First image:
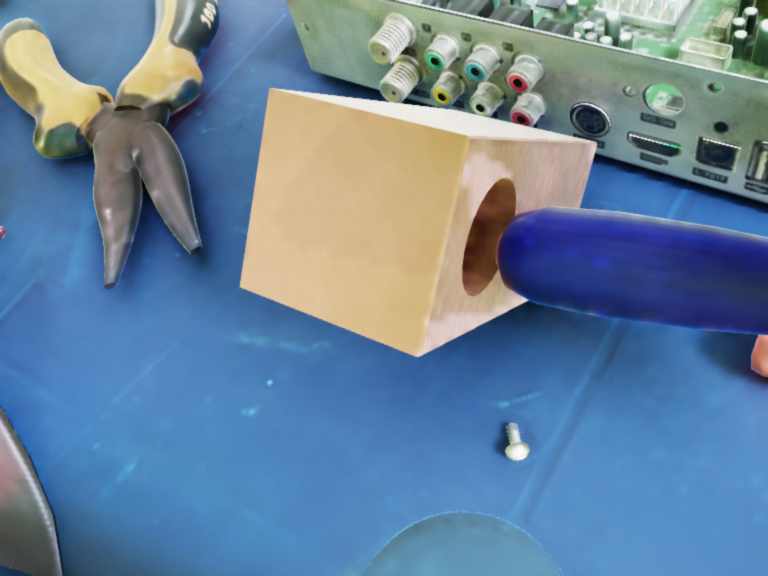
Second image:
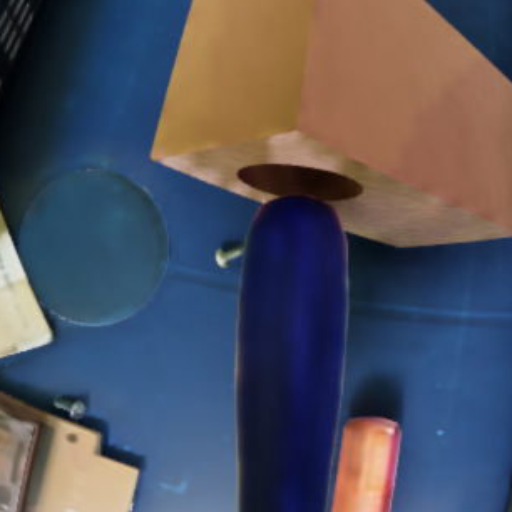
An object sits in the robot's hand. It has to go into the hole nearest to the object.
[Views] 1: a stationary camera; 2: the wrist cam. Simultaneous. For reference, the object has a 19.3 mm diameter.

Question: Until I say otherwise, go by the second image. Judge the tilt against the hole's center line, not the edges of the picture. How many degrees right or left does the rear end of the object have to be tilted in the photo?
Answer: 4° left.
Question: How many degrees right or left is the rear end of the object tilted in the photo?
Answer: 4° right.
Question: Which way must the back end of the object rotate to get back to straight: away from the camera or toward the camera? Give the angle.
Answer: Away from the camera, 8°
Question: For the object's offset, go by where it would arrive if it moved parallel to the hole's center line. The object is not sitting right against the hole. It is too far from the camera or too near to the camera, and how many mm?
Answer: Too far from the camera, by 3 mm.
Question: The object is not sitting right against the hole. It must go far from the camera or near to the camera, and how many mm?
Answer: Near to the camera, by 3 mm.
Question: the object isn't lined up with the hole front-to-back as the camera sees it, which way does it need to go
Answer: forward, toward the camera
